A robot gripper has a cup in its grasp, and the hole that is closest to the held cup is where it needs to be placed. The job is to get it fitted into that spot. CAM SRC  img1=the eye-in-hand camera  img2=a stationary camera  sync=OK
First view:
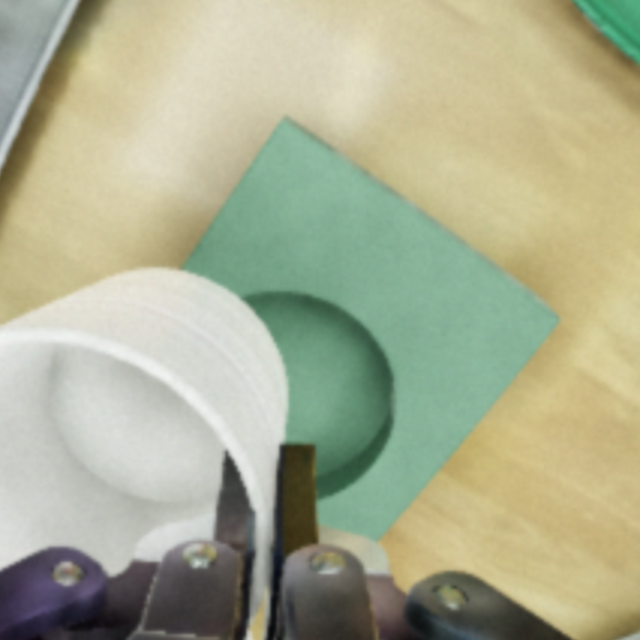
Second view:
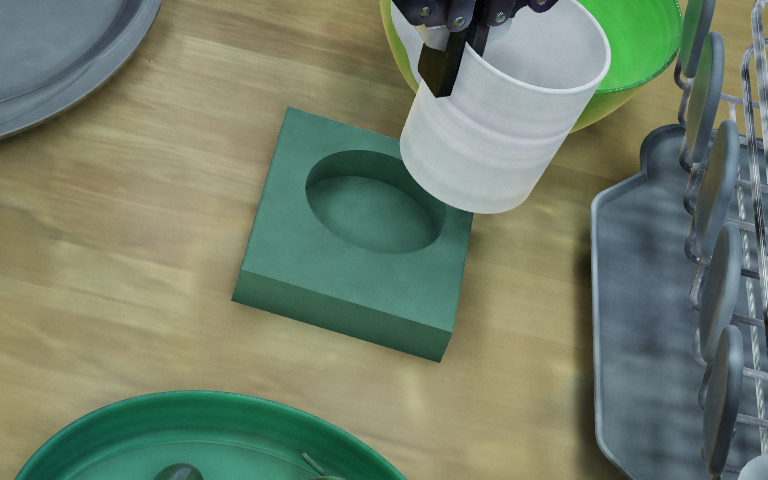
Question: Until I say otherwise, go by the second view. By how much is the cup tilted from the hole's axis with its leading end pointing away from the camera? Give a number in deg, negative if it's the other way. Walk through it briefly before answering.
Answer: Leading end at (465, 162)
50 mm back along its center line: (504, 85)
If it were straight, that would be at (498, 81)
The difference has a component of 1.4 px towards the camera
At about 1.4 px/mm, that's 1.4 / 1.4 = 1.0 mm
Its back end leans asin(1.0 / 50) = 1° that way, so its leading end points away from the camera
So: 1
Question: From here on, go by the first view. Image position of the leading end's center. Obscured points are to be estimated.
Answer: (162, 391)
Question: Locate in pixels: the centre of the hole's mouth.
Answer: (281, 402)
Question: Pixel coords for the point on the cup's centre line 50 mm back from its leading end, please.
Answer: (110, 464)
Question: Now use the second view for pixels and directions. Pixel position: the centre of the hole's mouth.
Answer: (376, 200)
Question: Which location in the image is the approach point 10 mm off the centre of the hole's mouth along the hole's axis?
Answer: (382, 185)
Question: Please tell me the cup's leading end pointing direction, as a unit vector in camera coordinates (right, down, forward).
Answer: [-0.31, 0.65, 0.69]
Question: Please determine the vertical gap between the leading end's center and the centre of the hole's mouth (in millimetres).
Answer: 35.9 mm
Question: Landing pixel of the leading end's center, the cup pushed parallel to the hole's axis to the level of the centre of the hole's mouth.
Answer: (443, 217)
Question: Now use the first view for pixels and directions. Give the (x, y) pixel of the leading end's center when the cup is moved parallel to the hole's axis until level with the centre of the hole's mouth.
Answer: (184, 348)
